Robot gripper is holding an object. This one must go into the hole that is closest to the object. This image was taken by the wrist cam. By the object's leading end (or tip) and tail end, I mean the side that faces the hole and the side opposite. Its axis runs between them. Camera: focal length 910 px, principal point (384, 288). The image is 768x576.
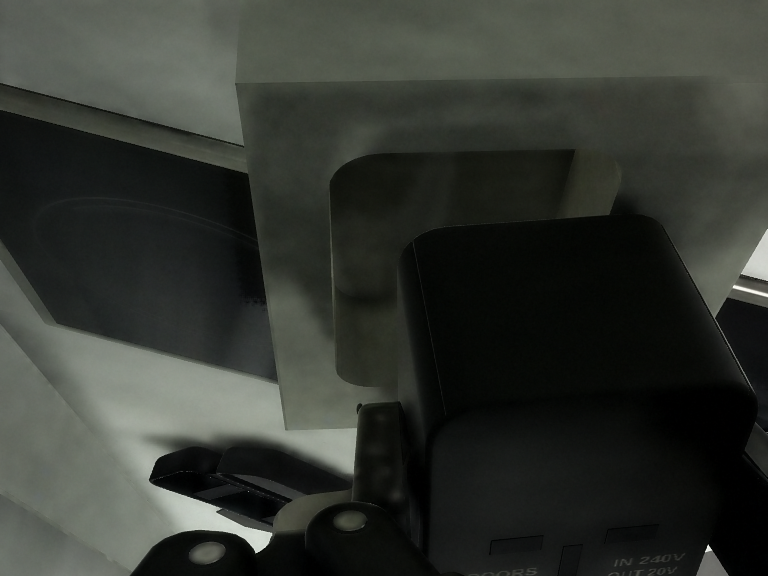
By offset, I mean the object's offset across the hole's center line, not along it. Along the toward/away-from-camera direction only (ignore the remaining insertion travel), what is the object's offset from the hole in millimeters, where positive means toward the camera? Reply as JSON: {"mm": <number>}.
{"mm": -12.2}
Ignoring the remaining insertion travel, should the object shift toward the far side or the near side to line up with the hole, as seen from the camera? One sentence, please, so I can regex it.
It should shift toward the near side.
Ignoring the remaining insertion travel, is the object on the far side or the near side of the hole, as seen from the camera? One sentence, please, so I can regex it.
It is on the far side.
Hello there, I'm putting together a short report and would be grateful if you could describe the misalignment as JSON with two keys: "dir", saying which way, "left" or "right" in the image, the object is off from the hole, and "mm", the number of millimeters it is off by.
{"dir": "right", "mm": 9.3}
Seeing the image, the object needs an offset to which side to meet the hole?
The left
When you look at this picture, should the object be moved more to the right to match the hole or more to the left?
left
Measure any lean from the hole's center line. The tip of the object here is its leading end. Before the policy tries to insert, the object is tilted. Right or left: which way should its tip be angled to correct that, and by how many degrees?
Right, 5.0 degrees
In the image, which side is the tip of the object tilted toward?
Left
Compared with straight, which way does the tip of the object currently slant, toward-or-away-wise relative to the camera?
Away from the camera
